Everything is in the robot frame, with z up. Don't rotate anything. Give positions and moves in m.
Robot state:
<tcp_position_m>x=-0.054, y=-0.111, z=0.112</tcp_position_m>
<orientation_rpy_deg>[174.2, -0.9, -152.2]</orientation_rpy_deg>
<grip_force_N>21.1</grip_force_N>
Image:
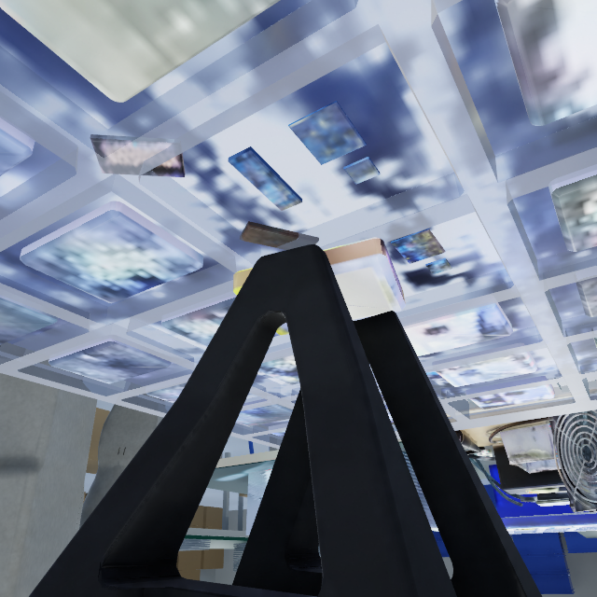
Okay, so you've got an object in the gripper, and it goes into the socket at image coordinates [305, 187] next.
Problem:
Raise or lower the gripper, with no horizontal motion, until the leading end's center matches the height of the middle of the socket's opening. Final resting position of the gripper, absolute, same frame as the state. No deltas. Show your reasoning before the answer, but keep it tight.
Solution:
Now at x=-0.054, y=-0.111, z=0.112
Move by x=0.000, y=0.000, z=-0.003
x: -0.054 + 0.000 = -0.054
y: -0.111 + 0.000 = -0.111
z: 0.112 - 0.003 = 0.109
=> x=-0.054, y=-0.111, z=0.109
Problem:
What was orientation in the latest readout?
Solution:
[174.2, -0.9, -152.2]
